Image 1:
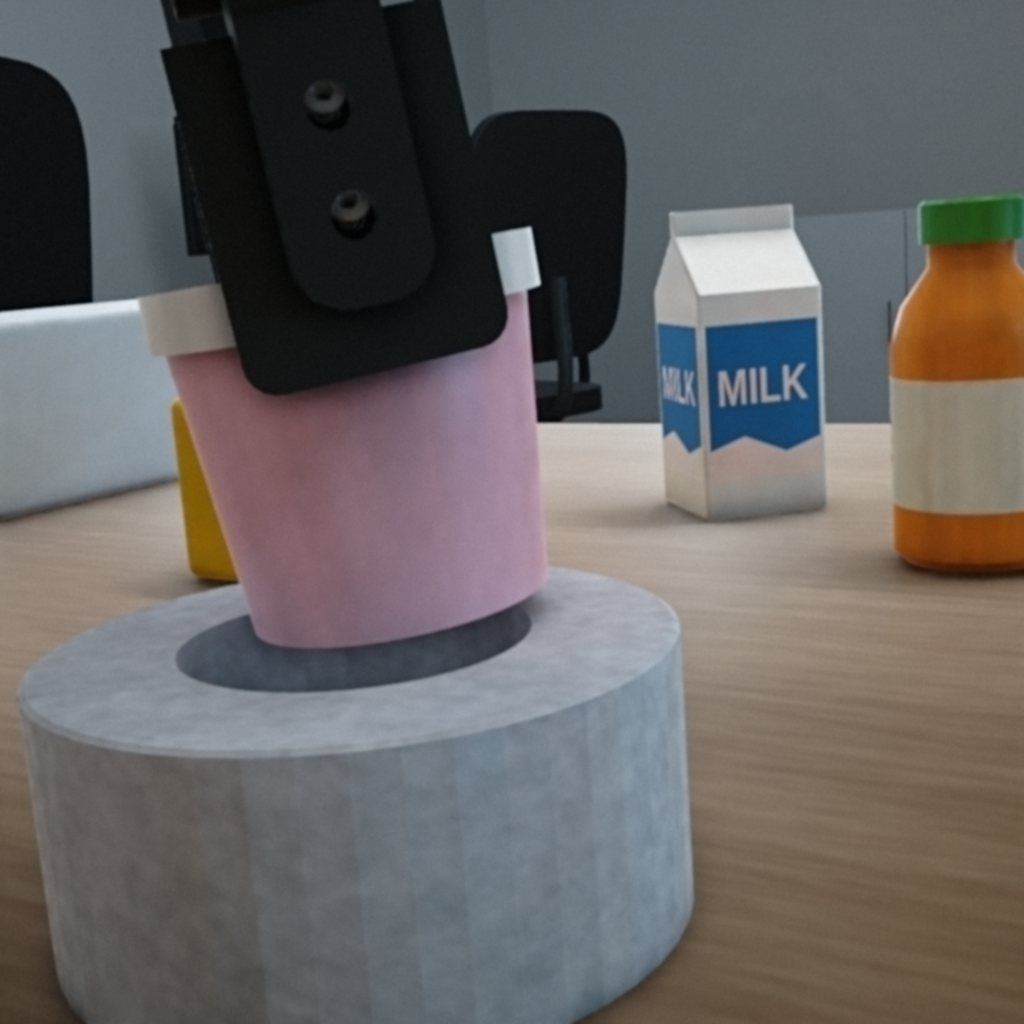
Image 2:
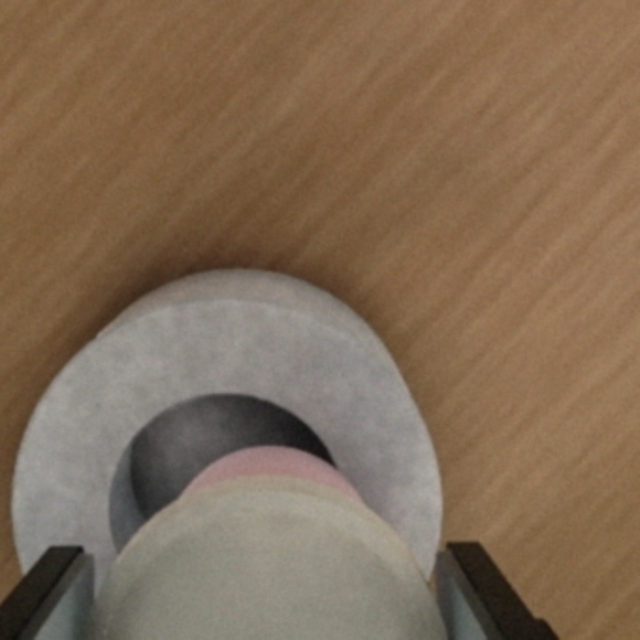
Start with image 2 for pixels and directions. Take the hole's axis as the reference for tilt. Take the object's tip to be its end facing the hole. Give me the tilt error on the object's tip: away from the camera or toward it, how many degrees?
Away from the camera, 6°
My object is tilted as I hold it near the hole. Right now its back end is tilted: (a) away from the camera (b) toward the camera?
b
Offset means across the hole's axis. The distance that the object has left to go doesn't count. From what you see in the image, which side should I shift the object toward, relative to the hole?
The left
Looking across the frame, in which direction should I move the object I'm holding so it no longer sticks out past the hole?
To the left.
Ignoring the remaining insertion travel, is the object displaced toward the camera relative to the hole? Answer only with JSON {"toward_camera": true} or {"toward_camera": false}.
{"toward_camera": false}
